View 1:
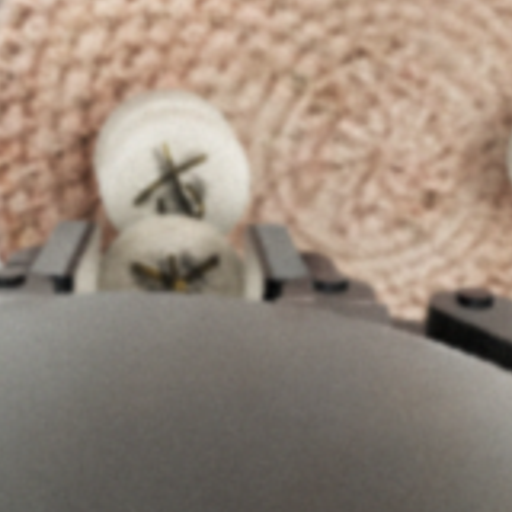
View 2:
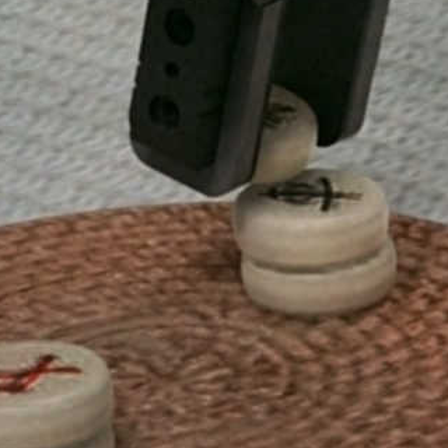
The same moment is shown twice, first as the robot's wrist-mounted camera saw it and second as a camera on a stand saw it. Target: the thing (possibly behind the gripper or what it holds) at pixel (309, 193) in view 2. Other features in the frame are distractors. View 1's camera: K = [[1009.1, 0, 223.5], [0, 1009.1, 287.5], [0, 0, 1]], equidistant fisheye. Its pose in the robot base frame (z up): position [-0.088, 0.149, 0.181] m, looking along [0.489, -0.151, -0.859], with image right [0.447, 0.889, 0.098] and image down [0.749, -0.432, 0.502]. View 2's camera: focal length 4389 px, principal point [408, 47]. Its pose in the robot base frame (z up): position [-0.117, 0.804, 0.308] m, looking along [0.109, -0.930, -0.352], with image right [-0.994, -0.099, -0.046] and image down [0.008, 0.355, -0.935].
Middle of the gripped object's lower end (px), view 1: [171, 285]
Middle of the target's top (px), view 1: [176, 192]
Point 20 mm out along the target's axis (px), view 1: [183, 246]
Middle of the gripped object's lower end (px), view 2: [235, 151]
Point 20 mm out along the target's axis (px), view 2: [302, 83]
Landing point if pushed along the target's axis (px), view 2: [237, 175]
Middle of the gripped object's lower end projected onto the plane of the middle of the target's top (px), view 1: [170, 273]
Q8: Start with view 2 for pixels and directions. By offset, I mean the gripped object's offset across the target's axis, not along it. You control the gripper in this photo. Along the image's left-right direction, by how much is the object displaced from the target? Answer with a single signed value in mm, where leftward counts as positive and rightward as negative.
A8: +12.1 mm
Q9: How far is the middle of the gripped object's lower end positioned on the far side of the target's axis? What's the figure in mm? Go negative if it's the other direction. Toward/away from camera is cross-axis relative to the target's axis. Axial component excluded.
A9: +10.4
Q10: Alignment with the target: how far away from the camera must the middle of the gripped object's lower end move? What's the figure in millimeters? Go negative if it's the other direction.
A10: -10.4
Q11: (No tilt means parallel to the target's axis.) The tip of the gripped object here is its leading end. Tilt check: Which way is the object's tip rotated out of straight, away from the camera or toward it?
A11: The tip is rotated 5° away from the camera.
